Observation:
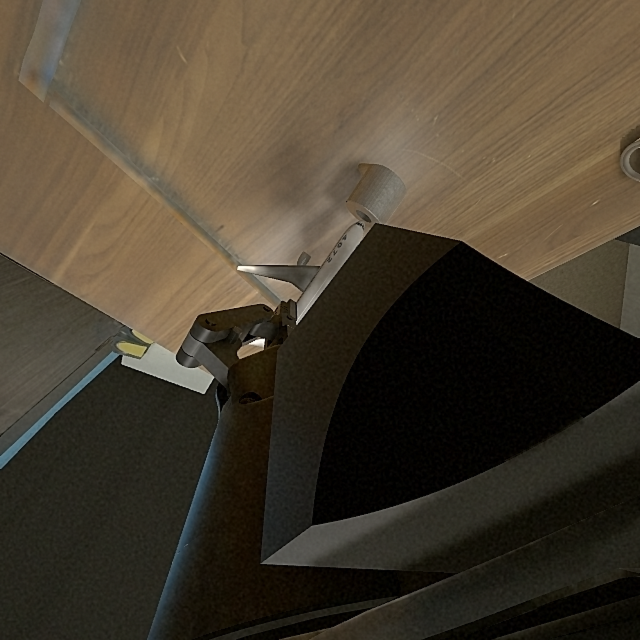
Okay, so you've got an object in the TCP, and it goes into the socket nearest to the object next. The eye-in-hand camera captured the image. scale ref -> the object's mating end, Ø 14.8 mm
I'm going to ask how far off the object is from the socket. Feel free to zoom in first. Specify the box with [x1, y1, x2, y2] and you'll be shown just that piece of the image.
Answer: [300, 190, 400, 290]
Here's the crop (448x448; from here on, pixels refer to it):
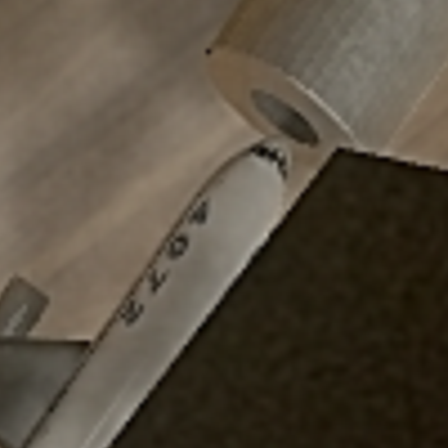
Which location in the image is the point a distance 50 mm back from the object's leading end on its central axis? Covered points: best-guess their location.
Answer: [130, 360]
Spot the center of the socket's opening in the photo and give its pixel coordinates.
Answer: [284, 118]
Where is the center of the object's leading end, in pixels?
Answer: [283, 138]
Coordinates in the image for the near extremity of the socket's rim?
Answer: [292, 107]
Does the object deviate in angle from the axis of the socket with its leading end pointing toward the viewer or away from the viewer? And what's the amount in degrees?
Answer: Away, 2°
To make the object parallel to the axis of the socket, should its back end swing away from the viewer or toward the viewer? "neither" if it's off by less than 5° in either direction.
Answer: neither
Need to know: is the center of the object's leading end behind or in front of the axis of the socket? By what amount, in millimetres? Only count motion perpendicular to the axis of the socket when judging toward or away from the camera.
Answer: Can't tell exactly from this view: probably between 2.0 mm in front and 10.0 mm behind. A closer look or another angle would help.
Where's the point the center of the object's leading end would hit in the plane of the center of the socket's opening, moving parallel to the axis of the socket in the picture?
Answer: [292, 125]
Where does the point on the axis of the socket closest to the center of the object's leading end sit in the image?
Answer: [276, 131]
